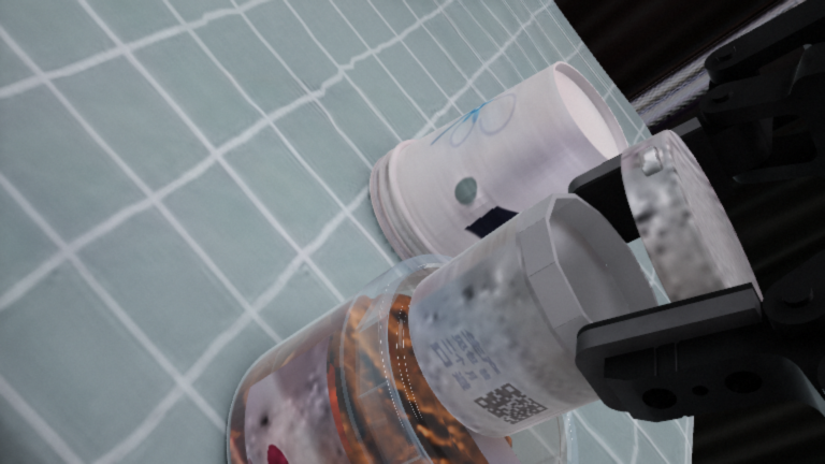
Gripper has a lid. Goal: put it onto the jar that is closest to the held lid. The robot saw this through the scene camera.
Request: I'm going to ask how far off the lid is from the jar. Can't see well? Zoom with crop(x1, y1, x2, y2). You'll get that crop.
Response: crop(430, 74, 820, 464)
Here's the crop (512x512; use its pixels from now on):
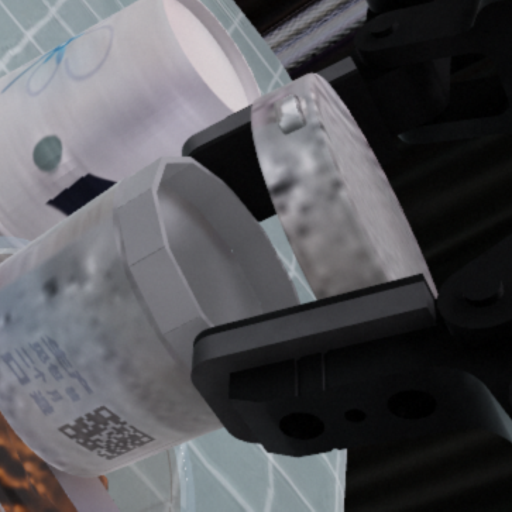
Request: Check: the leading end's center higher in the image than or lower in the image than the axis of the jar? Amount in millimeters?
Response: 2.6 mm lower
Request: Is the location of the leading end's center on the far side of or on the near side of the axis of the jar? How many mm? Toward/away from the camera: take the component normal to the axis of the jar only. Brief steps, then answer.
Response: Leading end at [323, 238], jar at [236, 268]
Gap along the axis ≈ 16.1 mm
Pushed straight on, it lands at [246, 279]
Its miss has a component of 3.3 px to the far side
Scale that way ≈ 2.0 px/mm
Offset = 3.3 / 2.0 = 1.6 mm
Answer: 1.6 mm to the far side
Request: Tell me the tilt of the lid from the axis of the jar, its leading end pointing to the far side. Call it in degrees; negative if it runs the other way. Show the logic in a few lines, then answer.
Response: If it were straight, the lid would be seen about 74° from end-on
It's seen about 80° from end-on
Its rear end leans 80 - 74 = 6° to the far side, so its leading end points to the near side
Answer: -6
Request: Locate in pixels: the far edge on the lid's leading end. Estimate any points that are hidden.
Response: [345, 224]
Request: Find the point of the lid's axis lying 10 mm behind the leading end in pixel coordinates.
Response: [379, 216]
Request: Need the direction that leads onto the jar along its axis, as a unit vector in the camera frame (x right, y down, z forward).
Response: [-0.70, 0.48, 0.53]
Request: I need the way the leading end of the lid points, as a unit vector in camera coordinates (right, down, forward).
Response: [-0.80, 0.40, 0.46]
